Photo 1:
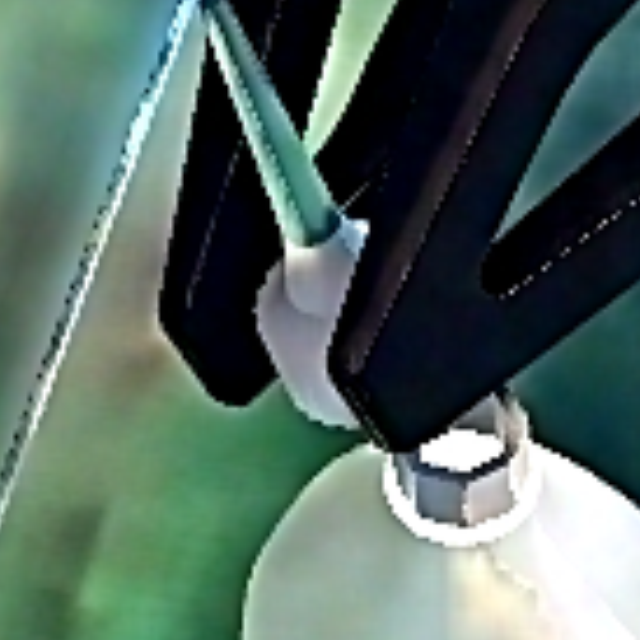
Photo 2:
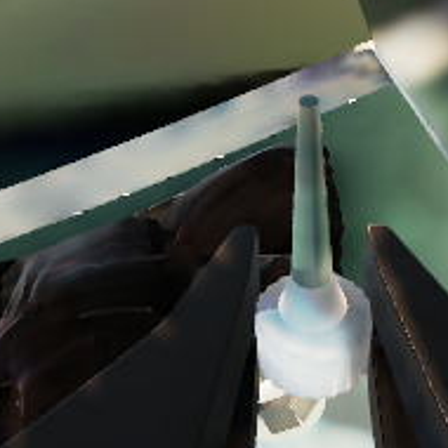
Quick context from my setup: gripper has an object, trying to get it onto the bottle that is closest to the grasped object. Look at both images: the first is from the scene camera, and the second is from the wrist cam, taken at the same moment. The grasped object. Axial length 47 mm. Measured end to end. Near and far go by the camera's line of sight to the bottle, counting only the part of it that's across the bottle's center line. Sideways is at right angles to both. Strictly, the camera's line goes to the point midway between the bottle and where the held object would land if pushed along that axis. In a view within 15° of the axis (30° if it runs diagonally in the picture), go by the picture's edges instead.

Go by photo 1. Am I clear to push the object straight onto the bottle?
No. Tilt the object's rear end 12° to the right and 7° nearer to the camera, pivoting on its bottom. Move the object 7.0 mm to the right and 5.1 mm nearer to the camera. Then slide it straight on.
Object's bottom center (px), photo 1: (372, 359)
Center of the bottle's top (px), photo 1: (458, 426)
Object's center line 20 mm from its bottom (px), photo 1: (307, 213)
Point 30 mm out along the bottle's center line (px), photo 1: (441, 228)
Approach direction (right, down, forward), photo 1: [0.06, 0.54, 0.84]
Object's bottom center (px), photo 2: (313, 353)
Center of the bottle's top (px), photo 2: (264, 376)
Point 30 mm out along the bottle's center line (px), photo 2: (191, 254)
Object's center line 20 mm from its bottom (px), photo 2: (311, 265)
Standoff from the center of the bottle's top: 4.4 mm
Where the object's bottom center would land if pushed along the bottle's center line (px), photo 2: (321, 369)
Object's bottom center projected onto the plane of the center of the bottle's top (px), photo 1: (376, 387)
